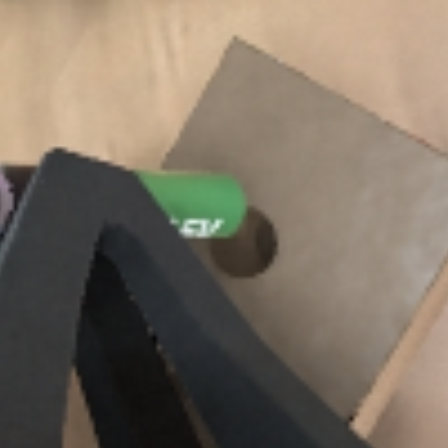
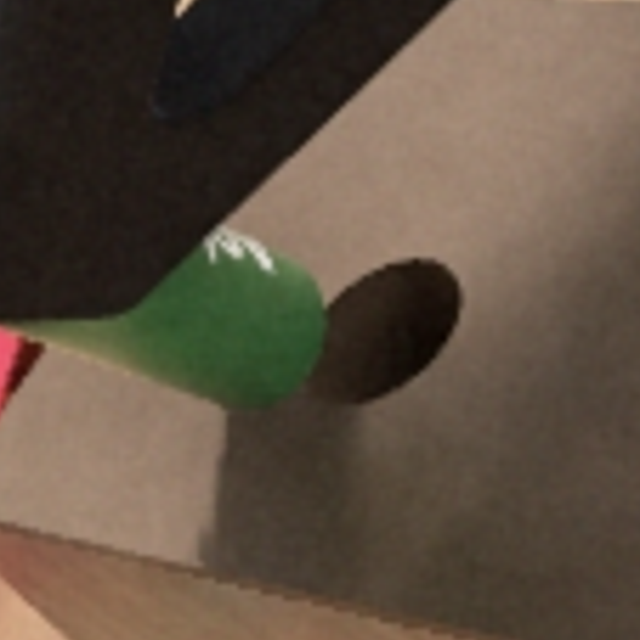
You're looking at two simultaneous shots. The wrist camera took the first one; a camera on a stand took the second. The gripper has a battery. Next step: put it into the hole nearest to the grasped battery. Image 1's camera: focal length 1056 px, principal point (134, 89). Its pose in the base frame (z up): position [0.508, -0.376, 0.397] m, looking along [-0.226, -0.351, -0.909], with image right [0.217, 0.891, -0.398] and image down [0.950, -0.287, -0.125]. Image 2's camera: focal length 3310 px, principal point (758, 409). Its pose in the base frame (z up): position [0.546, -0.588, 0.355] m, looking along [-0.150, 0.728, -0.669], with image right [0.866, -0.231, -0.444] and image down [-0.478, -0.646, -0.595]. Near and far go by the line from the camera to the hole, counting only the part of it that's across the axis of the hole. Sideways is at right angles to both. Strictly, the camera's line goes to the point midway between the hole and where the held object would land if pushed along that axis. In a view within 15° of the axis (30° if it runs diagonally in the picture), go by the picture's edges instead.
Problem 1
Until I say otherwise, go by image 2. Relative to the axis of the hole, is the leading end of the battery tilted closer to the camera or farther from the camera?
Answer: Farther
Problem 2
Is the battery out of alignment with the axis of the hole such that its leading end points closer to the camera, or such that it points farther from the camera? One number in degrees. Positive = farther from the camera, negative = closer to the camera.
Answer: +24
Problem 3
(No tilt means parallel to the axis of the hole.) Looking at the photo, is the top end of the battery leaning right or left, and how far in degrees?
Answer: Left, 14°
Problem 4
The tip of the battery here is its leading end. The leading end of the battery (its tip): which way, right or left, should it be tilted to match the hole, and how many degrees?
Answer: Left, 14°
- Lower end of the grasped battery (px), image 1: (224, 205)
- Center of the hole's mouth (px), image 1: (242, 242)
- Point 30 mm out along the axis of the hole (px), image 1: (176, 243)
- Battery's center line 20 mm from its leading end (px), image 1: (127, 203)
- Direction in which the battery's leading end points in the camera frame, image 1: [0.78, 0.09, 0.62]
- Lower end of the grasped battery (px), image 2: (258, 332)
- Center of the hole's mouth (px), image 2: (380, 331)
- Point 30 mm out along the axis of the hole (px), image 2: (105, 12)
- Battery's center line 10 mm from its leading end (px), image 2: (170, 297)
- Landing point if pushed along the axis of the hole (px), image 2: (298, 377)
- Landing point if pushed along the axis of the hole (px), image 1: (233, 206)
